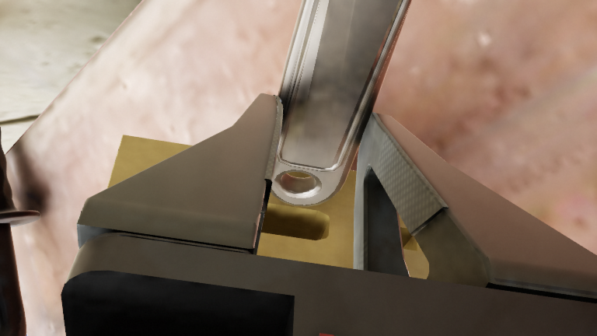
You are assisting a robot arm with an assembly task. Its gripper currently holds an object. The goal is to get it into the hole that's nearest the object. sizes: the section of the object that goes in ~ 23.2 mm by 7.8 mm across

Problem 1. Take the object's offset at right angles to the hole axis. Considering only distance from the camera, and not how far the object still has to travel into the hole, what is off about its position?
It is too far from the camera
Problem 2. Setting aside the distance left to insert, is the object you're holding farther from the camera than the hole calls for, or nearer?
Farther
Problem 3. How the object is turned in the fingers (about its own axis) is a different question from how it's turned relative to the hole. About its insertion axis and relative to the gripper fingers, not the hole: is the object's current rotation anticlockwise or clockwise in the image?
clockwise
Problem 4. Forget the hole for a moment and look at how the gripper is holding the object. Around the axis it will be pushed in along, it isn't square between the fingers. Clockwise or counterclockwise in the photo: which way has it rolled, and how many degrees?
clockwise, 2 degrees
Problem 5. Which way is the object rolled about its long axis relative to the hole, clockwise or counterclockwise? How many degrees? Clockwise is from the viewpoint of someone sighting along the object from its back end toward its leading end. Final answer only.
clockwise, 1°
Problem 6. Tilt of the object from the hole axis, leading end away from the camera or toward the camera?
toward
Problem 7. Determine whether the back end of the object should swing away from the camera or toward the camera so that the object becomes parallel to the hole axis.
toward
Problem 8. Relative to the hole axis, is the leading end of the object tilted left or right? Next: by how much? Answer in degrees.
0°
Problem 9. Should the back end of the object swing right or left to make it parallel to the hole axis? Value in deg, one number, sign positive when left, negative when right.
0
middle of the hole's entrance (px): (288, 221)
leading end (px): (295, 198)
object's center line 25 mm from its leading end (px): (311, 147)
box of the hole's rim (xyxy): [246, 202, 329, 240]
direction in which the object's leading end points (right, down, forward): [-0.18, 0.59, 0.79]
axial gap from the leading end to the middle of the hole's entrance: 11.2 mm
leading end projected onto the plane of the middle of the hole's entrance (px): (290, 214)
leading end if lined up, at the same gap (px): (293, 205)
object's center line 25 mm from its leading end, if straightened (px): (308, 156)
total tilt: 7°
